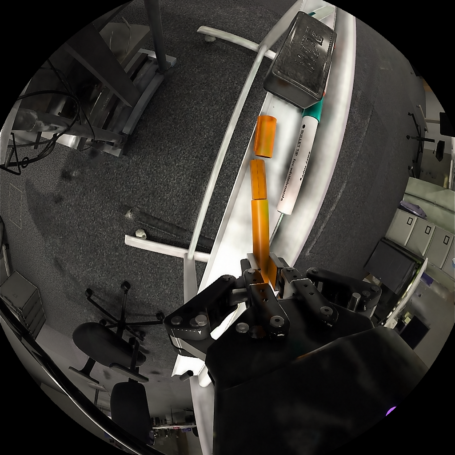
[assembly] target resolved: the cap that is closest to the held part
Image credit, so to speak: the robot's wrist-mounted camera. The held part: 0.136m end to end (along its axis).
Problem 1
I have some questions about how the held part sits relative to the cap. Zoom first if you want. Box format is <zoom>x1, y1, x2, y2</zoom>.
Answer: <zoom>200, 150, 300, 250</zoom>
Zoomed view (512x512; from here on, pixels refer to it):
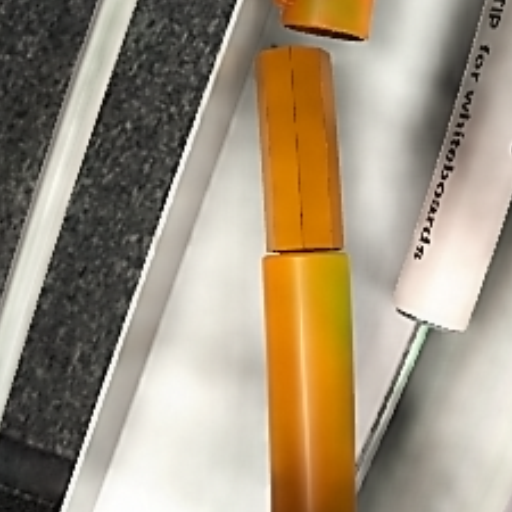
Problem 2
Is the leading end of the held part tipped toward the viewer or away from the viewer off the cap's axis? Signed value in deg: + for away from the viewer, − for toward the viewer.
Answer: 12
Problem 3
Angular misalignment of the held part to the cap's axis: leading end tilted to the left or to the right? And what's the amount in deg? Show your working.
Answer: Leading end at (292, 56)
50 mm back along its center line: (308, 332)
If it were straight, that would be at (247, 319)
The difference has a component of 61.4 px to the right
At about 5.43 px/mm, that's 61.4 / 5.43 = 11.3 mm
Its rear end leans asin(11.3 / 50) = 13° that way, so its leading end points to the left
Final answer: left, 13°
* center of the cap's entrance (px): (323, 32)
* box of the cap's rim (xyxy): [283, 24, 364, 41]
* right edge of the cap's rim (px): (364, 40)
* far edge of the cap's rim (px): (322, 36)
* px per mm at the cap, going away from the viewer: 0.5
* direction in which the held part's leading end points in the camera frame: [-0.05, -0.99, -0.12]
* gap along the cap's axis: 5.1 mm
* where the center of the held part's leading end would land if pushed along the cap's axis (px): (296, 28)
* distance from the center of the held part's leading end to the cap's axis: 5.0 mm
